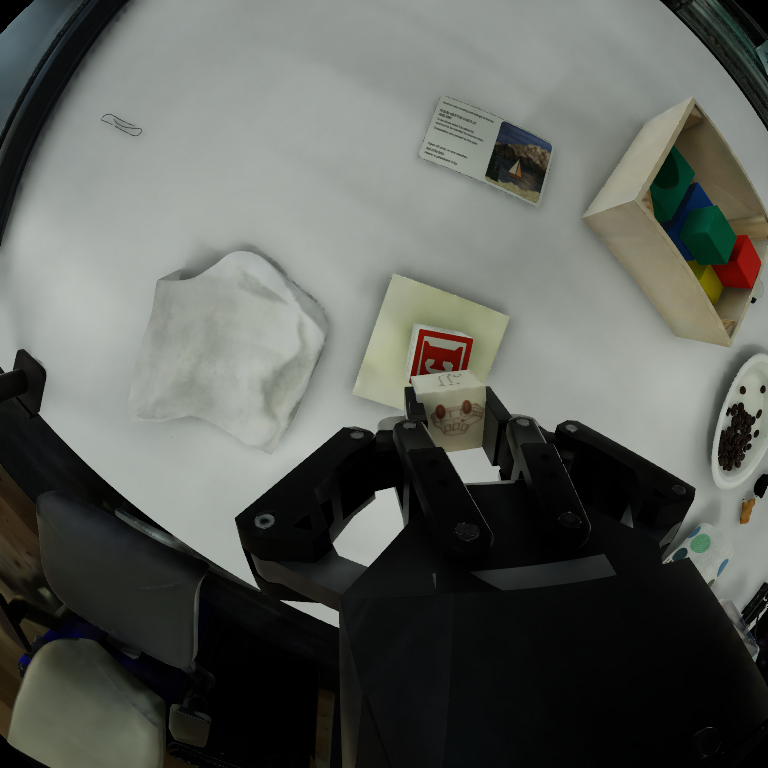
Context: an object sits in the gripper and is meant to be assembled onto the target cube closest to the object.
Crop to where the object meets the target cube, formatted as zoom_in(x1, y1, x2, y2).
zoom_in(340, 300, 530, 490)
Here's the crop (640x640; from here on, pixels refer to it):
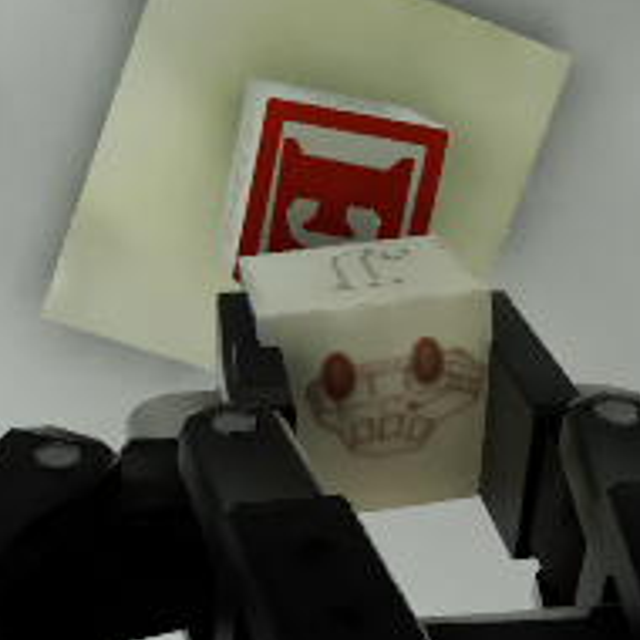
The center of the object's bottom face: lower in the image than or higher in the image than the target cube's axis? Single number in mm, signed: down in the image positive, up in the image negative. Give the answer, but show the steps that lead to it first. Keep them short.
Leading end at (344, 337), target cube at (342, 205)
Gap along the axis ≈ 7.3 mm
Pushed straight on, it lands at (335, 324)
Its miss has a component of 119.0 px down in the image
Scale that way ≈ 6.28 px/mm
Offset = 119.0 / 6.28 = 18.9 mm
=> 18.9
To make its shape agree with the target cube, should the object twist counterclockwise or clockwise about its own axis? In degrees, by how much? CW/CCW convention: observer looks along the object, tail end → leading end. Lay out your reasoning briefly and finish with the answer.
Across its leading end, its midline runs from (246, 349) to (439, 325)
Matched to the target cube, that would run from (248, 321) to (437, 352)
So it's rolled about 17° counterclockwise
=> Clockwise, 17°
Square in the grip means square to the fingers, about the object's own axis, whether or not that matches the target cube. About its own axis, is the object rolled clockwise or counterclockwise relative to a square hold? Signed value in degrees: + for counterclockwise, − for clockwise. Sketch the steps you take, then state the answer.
Across its leading end, its midline runs from (246, 349) to (439, 325)
Square in the fingers, that would run from (246, 338) to (439, 335)
So it's rolled about 7° counterclockwise
=> 7
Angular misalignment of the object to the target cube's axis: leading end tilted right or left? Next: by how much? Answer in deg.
Right, 1°
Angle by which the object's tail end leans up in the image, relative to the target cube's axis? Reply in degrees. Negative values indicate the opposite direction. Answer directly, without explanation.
-1
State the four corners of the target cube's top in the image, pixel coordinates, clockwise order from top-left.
(266, 93), (451, 129), (412, 312), (230, 282)
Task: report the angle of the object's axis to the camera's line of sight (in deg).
20°
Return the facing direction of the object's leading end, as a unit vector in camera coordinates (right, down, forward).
[-0.01, -0.25, 0.97]
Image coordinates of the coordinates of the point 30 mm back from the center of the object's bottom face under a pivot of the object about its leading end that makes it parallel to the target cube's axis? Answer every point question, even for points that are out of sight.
(386, 401)
